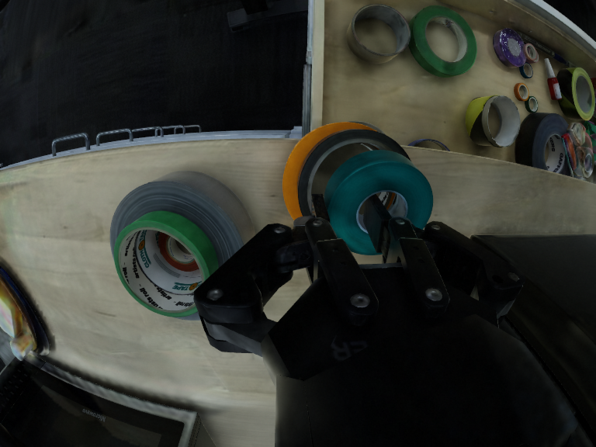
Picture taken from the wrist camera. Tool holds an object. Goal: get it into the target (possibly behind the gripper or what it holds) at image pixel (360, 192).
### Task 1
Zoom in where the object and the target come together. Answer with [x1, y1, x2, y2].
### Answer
[270, 100, 460, 290]
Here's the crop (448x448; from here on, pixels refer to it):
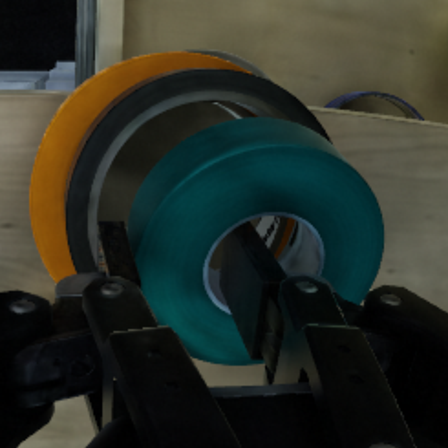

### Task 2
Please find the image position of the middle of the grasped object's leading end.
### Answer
(247, 231)

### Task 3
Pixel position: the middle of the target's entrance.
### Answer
(213, 218)

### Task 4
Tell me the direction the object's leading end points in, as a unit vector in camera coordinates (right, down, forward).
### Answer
[-0.02, -0.59, 0.81]

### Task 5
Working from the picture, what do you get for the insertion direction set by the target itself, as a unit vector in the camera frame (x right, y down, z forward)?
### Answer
[0.00, -0.35, 0.94]

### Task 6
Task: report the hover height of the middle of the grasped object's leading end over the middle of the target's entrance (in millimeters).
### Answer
14.8 mm

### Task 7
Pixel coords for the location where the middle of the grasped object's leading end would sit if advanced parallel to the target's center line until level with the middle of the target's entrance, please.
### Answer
(234, 218)

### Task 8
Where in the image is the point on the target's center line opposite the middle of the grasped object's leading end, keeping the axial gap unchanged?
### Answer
(224, 231)

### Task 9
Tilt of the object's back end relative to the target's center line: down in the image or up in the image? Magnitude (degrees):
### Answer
Down, 15 deg

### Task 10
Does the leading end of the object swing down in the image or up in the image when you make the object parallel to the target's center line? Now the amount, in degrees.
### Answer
Down, 15 deg

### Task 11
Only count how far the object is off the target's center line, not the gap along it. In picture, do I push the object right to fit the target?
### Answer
No

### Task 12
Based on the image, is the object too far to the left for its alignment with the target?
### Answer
No
